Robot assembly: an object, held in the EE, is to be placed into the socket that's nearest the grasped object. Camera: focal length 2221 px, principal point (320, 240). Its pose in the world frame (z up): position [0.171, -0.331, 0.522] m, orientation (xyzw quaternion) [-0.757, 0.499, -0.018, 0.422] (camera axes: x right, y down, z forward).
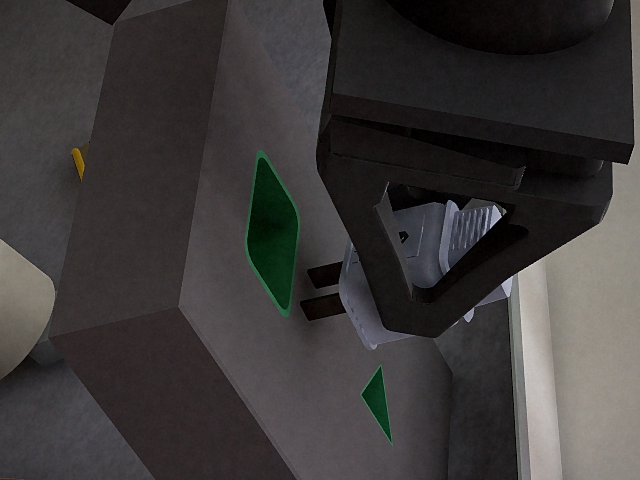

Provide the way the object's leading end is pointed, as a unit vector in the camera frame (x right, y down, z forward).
[-0.91, 0.22, 0.35]
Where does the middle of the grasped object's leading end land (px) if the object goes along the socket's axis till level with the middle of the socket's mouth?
(305, 295)
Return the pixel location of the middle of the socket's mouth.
(273, 233)
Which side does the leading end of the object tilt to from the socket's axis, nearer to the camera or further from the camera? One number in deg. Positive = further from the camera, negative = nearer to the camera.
1
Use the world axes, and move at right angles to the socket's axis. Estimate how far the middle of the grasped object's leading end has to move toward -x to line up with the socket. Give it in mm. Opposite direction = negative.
-3
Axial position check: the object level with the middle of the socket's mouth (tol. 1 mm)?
Yes
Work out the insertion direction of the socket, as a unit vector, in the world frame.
[-0.47, 0.88, 0.00]
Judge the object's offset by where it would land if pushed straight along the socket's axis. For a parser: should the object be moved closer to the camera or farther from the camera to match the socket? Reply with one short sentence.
It should be moved closer to the camera.
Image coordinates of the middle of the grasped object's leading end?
(307, 295)
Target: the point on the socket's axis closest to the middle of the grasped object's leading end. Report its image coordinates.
(275, 232)
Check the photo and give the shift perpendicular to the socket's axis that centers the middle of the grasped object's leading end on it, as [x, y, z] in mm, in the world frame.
[3.1, 1.7, 21.2]
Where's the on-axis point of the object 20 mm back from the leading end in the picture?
(377, 279)
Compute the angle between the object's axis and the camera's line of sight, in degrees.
69
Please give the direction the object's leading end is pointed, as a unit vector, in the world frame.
[-0.46, 0.89, -0.01]
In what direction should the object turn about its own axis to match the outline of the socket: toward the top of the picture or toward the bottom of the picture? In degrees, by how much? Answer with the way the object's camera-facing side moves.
8 deg down
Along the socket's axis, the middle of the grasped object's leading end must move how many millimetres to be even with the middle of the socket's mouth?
1 mm
